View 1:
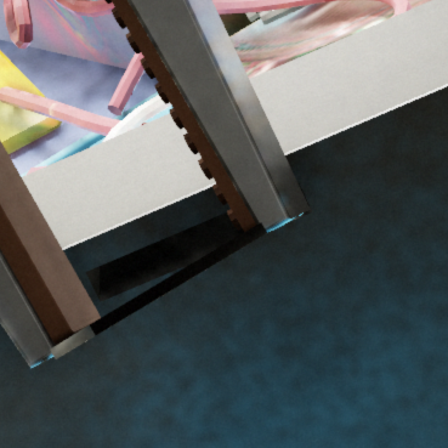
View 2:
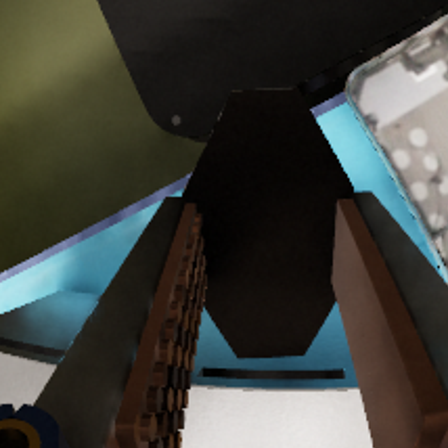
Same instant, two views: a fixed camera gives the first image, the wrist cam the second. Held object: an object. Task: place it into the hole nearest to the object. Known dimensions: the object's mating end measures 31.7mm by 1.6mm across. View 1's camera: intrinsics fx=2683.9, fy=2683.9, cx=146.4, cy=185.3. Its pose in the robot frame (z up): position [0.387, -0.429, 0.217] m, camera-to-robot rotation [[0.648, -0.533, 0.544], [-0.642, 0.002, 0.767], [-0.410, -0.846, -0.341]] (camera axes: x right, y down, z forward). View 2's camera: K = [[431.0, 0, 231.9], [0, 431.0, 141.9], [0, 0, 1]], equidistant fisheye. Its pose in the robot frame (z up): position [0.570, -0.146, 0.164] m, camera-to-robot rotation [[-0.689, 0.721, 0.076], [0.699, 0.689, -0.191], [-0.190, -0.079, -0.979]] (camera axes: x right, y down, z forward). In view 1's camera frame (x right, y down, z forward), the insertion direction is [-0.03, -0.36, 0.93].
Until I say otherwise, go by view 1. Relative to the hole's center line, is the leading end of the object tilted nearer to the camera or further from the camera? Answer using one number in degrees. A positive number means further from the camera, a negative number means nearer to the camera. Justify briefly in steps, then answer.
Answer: Leading end at [205, 263]
50 mm back along its center line: [149, 296]
If it were straight, that would be at [222, 408]
The difference has a component of 109.9 px nearer to the camera
At about 6.79 px/mm, that's 109.9 / 6.79 = 16.2 mm
Its back end leans asin(16.2 / 50) = 19° that way, so its leading end points further from the camera
Final answer: 19
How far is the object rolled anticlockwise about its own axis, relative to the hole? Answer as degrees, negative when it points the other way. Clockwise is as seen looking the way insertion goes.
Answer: 9
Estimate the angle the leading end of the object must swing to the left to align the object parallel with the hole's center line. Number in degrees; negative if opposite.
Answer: 9
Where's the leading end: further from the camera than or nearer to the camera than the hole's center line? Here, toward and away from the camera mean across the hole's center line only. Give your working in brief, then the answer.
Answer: View 1: leading end at [205, 263], hole at [198, 242]
View 2: leading end at [271, 355], hole at [270, 374]
Let g be the gap along the axis, d the offset away from view 1's camera, and s the offset to the right in view 1
s ≈ 0.6 mm
In view 1 it looks 3.4 mm out along the axis: 0.38 g + 0.92 d = 3.4
In view 2 it looks 4.9 mm out along the axis: 0.9 g + 0.4 d + 0.18 s = 4.9
Solving: g = 4.5 mm, d = 1.8 mm
Final answer: further
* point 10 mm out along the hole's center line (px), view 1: [201, 267]
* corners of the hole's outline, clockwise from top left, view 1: [85, 272], [298, 181], [312, 212], [100, 301]
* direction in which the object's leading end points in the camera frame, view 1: [0.17, -0.06, 0.98]
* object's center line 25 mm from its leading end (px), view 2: [270, 272]
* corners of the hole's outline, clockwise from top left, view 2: [202, 367], [344, 369], [345, 378], [196, 376]
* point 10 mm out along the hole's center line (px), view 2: [269, 337]
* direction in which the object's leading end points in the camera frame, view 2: [0.05, 0.96, 0.28]
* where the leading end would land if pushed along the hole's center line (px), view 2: [271, 371]
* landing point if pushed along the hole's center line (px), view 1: [203, 252]
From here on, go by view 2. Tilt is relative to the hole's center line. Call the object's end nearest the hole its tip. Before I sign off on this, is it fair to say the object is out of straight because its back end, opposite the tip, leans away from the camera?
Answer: No
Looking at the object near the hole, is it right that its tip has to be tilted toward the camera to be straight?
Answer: Yes
